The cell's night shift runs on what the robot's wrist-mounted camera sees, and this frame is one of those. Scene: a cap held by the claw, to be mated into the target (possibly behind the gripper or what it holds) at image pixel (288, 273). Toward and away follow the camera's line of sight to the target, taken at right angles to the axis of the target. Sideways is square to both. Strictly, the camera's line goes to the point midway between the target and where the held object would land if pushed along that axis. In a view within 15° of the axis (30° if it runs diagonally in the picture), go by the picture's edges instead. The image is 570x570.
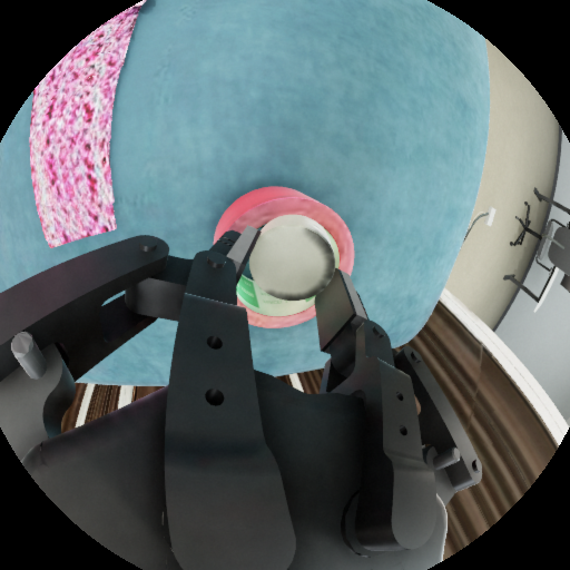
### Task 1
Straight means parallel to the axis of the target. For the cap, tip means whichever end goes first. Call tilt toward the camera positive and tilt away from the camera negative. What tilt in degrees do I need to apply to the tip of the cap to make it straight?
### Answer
+8.8°
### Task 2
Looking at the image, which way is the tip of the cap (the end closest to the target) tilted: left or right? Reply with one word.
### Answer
right
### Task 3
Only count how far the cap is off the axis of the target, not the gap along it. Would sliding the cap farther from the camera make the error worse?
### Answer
No
